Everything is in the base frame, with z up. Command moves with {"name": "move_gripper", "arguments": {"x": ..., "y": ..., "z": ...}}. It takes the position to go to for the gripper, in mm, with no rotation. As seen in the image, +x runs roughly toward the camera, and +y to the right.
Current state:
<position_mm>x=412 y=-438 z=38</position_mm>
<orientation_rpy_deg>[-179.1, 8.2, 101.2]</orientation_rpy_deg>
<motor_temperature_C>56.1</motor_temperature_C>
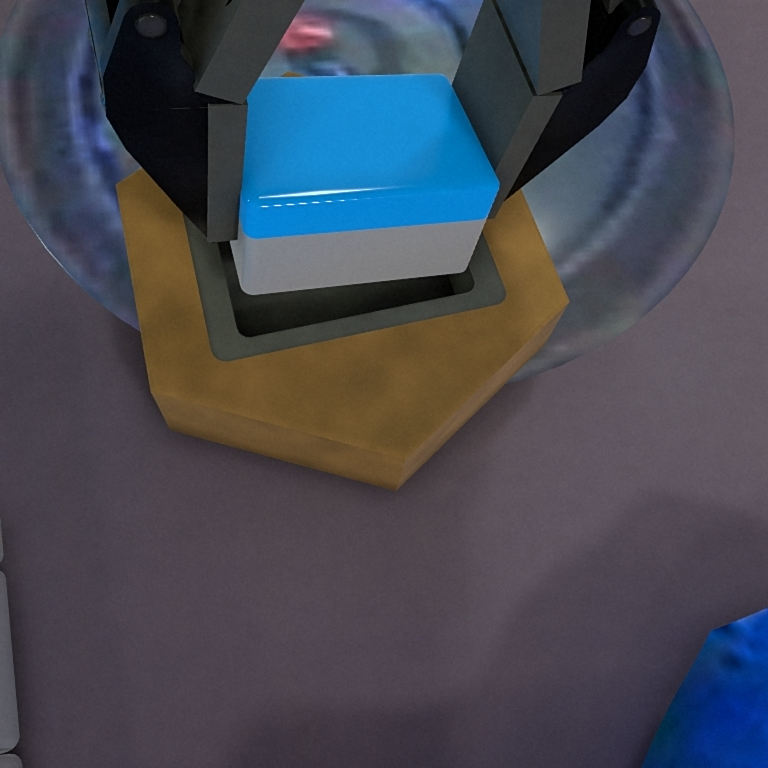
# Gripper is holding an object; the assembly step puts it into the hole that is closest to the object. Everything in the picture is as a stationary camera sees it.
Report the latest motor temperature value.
56.1 C
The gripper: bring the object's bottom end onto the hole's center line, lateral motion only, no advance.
{"name": "move_gripper", "arguments": {"x": 412, "y": -438, "z": 38}}
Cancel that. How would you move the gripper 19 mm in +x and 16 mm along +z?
{"name": "move_gripper", "arguments": {"x": 431, "y": -438, "z": 54}}
